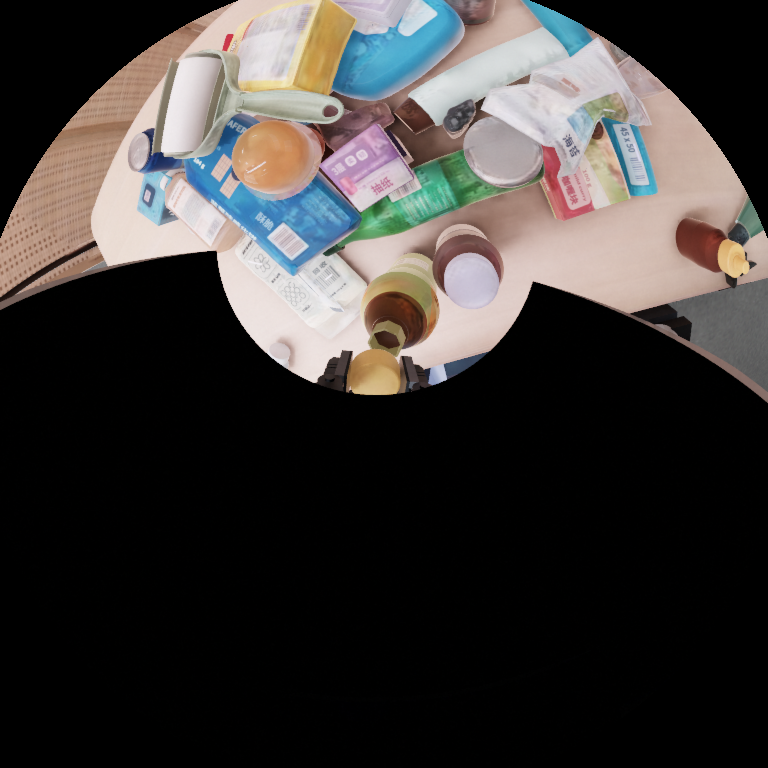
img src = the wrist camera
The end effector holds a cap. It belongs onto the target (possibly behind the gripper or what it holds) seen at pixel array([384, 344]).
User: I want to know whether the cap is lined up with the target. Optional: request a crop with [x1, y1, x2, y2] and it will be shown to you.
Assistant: [330, 300, 430, 400]
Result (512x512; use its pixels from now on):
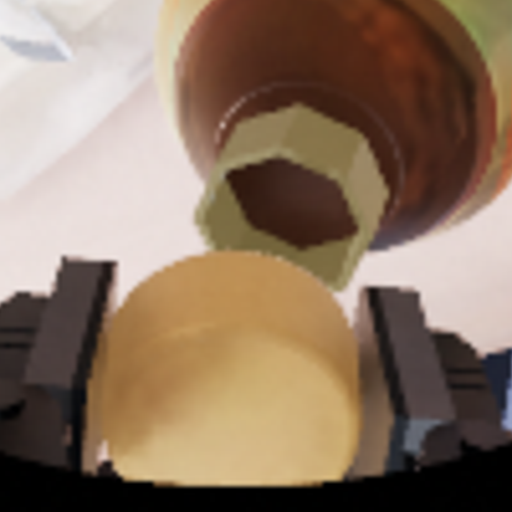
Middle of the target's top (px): (281, 228)
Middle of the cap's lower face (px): (231, 351)
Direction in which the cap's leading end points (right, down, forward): [-0.01, -0.63, 0.78]
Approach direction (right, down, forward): [0.22, -0.61, 0.76]
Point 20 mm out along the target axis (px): (247, 306)
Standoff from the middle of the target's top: 27.8 mm
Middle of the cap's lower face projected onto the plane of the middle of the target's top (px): (280, 238)

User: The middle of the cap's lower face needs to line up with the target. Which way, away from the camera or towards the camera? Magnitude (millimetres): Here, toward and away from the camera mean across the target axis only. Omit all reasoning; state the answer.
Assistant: Towards, 1.6 mm

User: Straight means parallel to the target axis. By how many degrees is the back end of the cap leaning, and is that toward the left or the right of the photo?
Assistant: 13°, toward the right.
